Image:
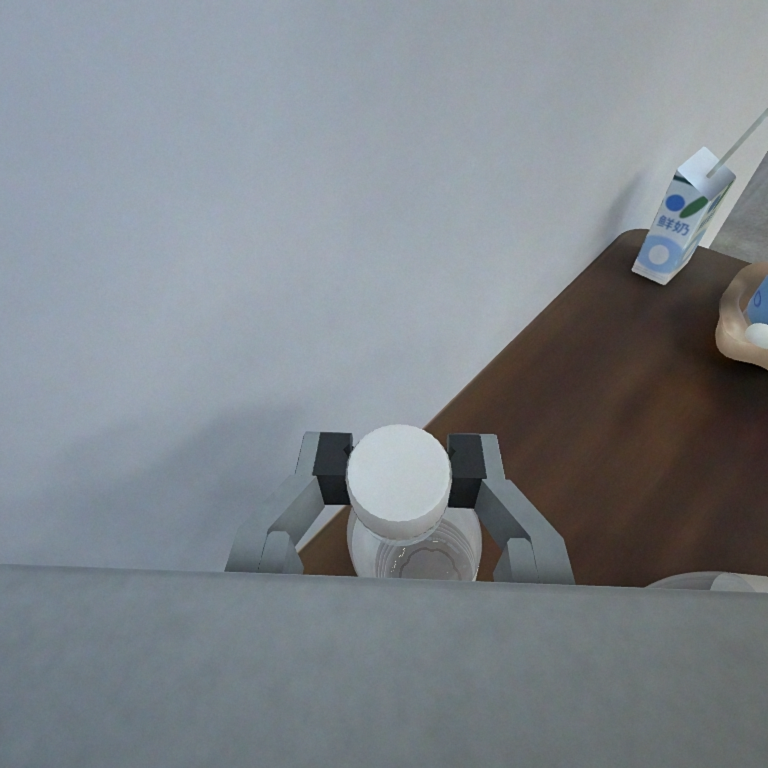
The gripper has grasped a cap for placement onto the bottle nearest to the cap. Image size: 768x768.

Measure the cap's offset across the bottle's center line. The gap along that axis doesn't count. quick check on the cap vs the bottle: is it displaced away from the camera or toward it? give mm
toward the camera, 4.5 mm
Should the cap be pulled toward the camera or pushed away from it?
pushed
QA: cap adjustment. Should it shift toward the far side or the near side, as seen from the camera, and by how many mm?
Far side, 4.5 mm
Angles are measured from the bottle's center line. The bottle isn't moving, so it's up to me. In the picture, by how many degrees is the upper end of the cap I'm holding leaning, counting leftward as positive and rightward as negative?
-6°
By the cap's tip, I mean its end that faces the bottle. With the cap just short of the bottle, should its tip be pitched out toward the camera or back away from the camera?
Out toward the camera
